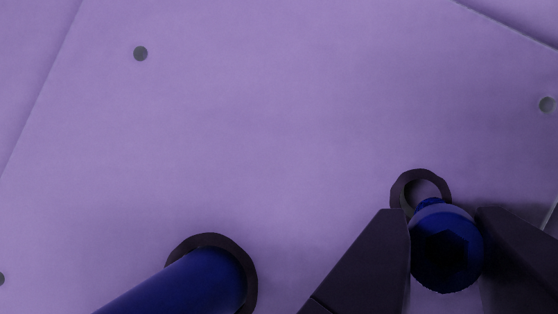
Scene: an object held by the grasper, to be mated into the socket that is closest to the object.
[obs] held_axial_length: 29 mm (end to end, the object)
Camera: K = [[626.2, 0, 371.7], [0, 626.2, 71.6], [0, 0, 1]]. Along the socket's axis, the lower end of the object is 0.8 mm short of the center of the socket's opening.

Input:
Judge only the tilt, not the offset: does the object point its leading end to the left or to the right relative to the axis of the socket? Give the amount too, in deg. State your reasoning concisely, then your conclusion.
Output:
Leading end at (433, 217)
20 mm back along its center line: (440, 240)
If it were straight, that would be at (427, 242)
The difference has a component of 12.9 px to the right
At about 5.9 px/mm, that's 12.9 / 5.9 = 2.2 mm
Its rear end leans asin(2.2 / 20) = 6° that way, so its leading end points to the left
Answer: left, 6°
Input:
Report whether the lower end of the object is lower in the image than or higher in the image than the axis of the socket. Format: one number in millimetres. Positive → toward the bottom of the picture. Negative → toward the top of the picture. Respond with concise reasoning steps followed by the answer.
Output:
Leading end at (433, 217), socket at (420, 200)
Gap along the axis ≈ 0.8 mm
Pushed straight in, it lands at (434, 216)
Its miss has a component of 15.6 px toward the bottom of the picture
Scale that way ≈ 4.93 px/mm
Offset = 15.6 / 4.93 = 3.2 mm
Answer: 3.2
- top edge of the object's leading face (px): (433, 196)
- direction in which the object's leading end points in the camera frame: [0.05, 0.03, 1.00]
